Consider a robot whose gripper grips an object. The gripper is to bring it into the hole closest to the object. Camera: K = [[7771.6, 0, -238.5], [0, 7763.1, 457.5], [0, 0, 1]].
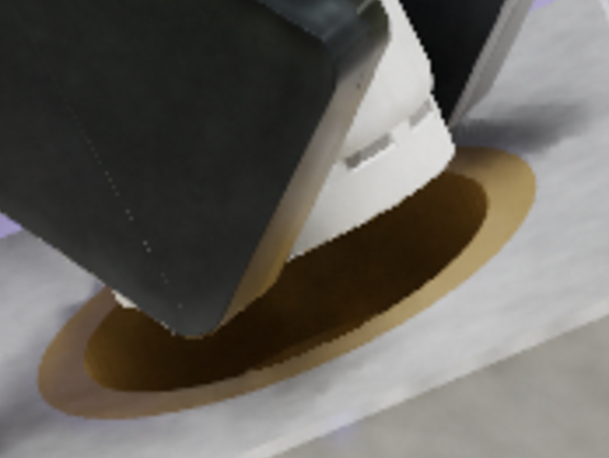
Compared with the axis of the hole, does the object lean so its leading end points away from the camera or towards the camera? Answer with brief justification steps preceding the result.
If it were straight, the object would be seen about 71° from end-on
It's seen about 80° from end-on
Its tail end leans 80 - 71 = 9° away from the camera, so its leading end points towards the camera
Final answer: towards
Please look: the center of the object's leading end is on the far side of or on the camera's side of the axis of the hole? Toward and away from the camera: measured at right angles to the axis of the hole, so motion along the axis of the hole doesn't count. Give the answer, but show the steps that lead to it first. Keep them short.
Leading end at [286, 226], hole at [284, 280]
Gap along the axis ≈ 2.5 mm
Pushed straight in, it lands at [303, 264]
Its miss has a component of 6.9 px away from the camera
Scale that way ≈ 5.9 px/mm
Offset = 6.9 / 5.9 = 1.2 mm
Final answer: far side
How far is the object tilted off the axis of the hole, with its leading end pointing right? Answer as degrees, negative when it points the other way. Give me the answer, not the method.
+1
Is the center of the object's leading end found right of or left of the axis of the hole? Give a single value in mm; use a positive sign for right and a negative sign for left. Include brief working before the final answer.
Leading end at [286, 226], hole at [284, 280]
Gap along the axis ≈ 2.5 mm
Pushed straight in, it lands at [303, 264]
Its miss has a component of 23.5 px right
Scale that way ≈ 17.92 px/mm
Offset = 23.5 / 17.92 = 1.3 mm
Final answer: +1.3
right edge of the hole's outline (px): [485, 191]
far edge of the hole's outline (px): [256, 215]
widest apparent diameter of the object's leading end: 367 px
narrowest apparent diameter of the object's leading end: 63 px
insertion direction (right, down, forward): [0.41, 0.85, 0.32]
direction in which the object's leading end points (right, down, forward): [0.42, 0.89, 0.17]
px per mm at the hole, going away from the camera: 5.9
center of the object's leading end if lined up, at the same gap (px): [268, 242]
